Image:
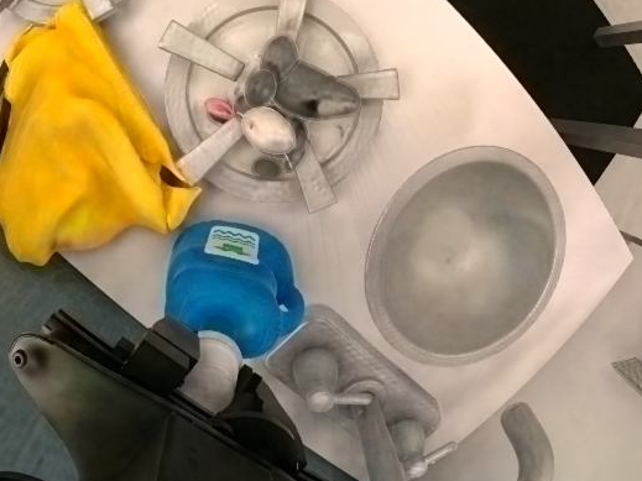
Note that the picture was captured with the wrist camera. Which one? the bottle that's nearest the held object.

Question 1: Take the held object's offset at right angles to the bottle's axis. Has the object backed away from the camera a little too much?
No

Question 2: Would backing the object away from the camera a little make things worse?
No

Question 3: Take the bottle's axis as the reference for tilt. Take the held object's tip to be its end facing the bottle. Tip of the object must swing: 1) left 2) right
2

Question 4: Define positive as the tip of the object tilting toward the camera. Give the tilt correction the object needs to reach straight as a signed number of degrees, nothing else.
8.5

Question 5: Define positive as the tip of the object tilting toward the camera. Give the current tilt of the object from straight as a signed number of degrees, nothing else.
-8.5

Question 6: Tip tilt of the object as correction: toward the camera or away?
As correction, the tip should be tilted 8.5° toward the camera.

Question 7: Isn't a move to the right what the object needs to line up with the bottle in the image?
Yes

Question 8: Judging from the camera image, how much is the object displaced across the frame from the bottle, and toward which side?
2 mm toward the left

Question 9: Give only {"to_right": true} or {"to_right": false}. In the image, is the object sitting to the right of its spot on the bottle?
{"to_right": false}
